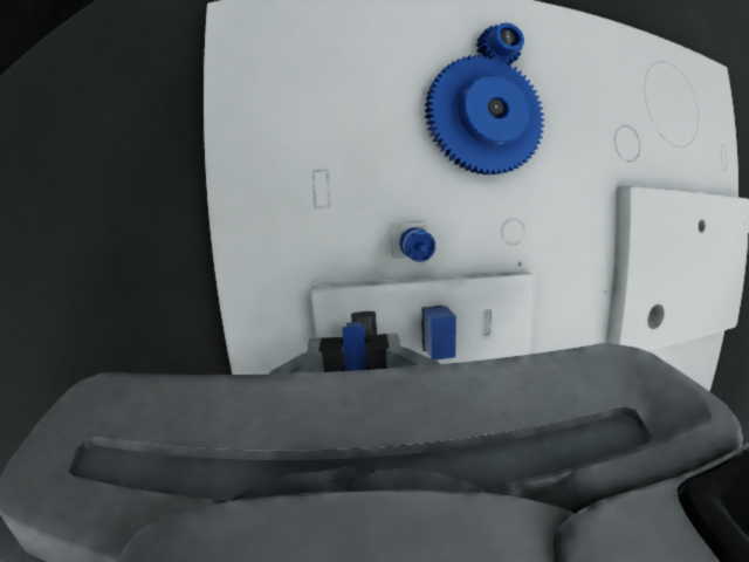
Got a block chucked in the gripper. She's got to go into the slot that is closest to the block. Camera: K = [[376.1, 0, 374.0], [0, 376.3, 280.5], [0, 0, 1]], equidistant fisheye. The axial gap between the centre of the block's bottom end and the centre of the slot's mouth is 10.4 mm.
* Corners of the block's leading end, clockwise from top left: [346, 322], [360, 321], [362, 358], [349, 359]
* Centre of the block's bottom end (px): [354, 340]
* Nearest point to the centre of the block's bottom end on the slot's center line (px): [365, 342]
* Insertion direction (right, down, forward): [-0.07, -0.21, 0.97]
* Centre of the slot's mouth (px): [364, 335]
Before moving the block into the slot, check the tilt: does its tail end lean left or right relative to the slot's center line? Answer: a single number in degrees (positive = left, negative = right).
0.9
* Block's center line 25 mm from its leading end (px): [355, 362]
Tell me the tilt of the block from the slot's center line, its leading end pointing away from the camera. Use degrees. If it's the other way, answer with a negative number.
-0.1
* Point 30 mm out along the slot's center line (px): [368, 359]
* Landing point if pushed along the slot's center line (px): [354, 333]
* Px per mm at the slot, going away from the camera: 1.9
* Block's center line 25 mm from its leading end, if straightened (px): [356, 362]
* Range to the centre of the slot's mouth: 18.9 cm
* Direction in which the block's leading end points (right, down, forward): [-0.06, -0.21, 0.97]
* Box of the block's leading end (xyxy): [346, 321, 362, 359]
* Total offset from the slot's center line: 5.4 mm
